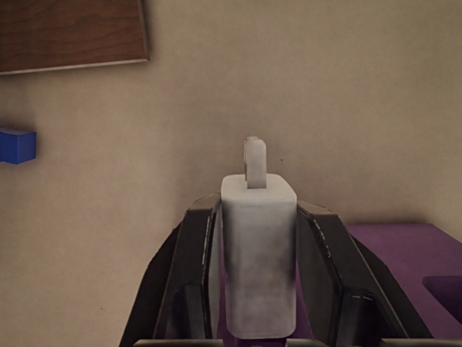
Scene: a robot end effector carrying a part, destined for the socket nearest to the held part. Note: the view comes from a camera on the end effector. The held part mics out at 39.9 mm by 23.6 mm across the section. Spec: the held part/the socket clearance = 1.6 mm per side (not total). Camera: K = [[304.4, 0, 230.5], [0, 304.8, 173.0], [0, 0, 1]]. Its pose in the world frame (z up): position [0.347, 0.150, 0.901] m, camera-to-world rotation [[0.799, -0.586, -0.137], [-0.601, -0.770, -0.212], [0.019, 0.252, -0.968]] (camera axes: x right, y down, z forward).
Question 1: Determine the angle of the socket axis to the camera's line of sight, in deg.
51.1
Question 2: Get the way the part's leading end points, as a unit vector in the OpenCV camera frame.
[0.03, 0.98, 0.18]
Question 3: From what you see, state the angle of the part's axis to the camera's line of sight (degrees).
56.6
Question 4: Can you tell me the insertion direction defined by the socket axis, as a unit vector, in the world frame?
[-0.58, -0.81, 0.00]
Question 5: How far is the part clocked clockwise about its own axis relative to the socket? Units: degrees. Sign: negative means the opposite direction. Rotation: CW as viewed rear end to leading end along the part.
-0.7
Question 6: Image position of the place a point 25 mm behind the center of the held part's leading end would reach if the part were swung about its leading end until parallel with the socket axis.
(257, 240)
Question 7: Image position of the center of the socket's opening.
(269, 312)
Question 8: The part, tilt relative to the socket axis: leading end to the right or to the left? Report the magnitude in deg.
1.2 deg right
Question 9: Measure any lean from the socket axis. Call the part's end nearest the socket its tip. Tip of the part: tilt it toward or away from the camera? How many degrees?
Away, 3.9°
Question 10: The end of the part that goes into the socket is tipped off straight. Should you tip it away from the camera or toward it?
away
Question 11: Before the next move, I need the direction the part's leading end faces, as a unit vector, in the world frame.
[-0.57, -0.82, 0.07]
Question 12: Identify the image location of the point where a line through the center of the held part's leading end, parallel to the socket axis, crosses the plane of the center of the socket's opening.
(257, 311)
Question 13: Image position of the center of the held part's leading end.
(257, 301)
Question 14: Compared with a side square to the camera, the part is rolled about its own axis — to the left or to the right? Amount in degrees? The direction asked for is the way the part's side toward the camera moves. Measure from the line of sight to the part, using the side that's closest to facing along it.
4.5 deg right
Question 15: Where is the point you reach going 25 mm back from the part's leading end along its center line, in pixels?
(256, 238)
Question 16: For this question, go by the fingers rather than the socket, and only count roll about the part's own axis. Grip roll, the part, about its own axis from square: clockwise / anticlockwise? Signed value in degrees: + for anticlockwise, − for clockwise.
1.8
